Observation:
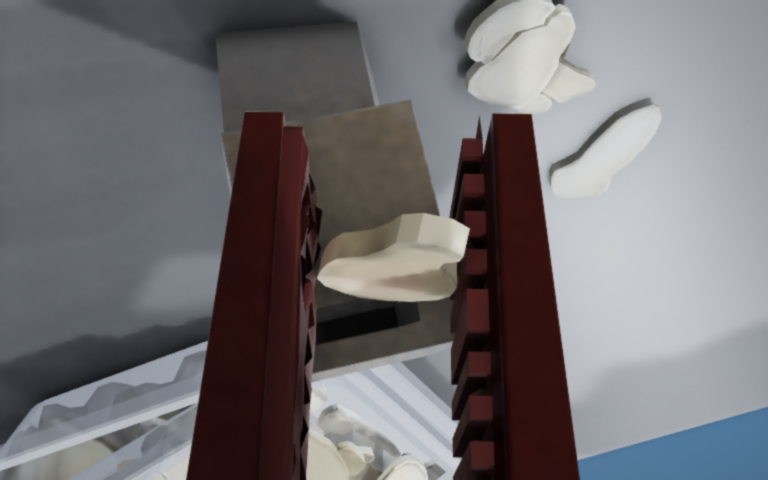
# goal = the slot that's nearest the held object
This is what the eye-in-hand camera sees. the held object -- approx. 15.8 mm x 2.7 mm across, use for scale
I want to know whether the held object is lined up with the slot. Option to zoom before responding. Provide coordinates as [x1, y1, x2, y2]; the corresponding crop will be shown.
[230, 180, 450, 400]
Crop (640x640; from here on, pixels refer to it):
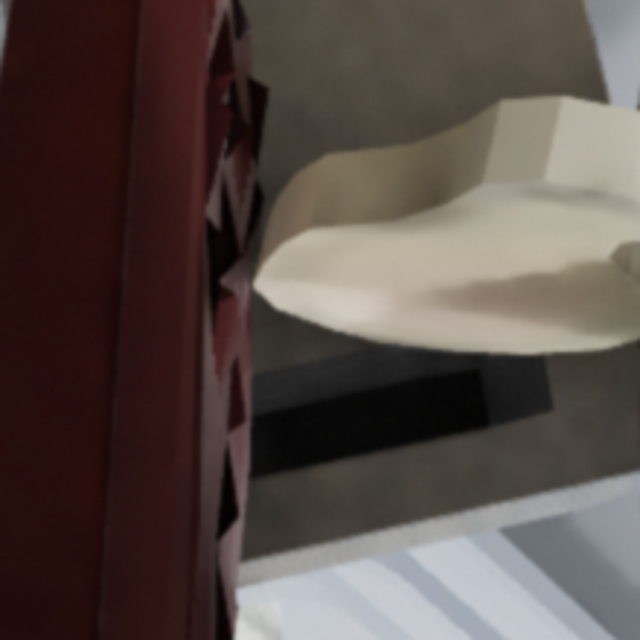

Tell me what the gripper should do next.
Twist the held object 19.4° anticlockwise, as seen from its tail end. Then guide it straight in.
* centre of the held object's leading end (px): (434, 319)
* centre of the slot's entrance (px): (378, 398)
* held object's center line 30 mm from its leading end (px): (547, 172)
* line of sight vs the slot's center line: 9.3°

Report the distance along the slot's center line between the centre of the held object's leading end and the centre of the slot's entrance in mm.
Unclear from nearly end-on: probably 16 to 31 mm. A look from the side would settle it.
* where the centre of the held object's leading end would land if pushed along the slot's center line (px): (373, 392)
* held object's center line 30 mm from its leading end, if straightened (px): (554, 175)
